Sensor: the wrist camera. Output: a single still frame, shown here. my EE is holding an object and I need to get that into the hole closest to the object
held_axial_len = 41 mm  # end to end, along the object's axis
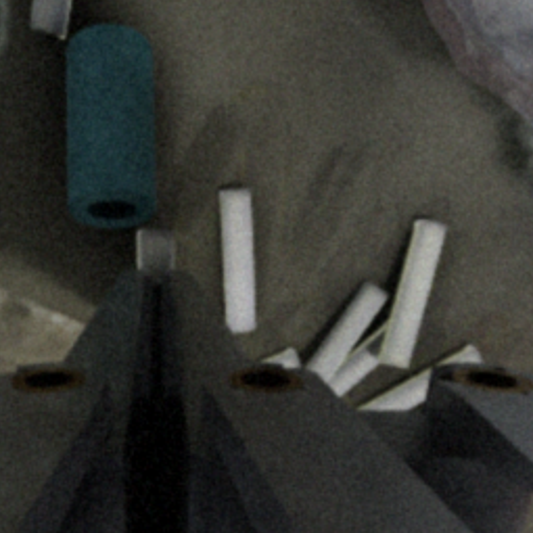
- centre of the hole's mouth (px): [112, 210]
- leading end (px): [155, 229]
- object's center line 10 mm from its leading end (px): [155, 278]
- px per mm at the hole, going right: 4.8
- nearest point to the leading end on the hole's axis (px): [112, 226]
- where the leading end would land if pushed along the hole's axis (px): [155, 213]
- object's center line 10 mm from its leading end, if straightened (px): [156, 275]
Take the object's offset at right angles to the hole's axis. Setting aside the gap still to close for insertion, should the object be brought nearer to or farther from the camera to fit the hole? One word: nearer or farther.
nearer
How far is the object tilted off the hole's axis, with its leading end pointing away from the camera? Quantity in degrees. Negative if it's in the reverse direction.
-20
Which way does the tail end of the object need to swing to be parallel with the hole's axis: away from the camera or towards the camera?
towards
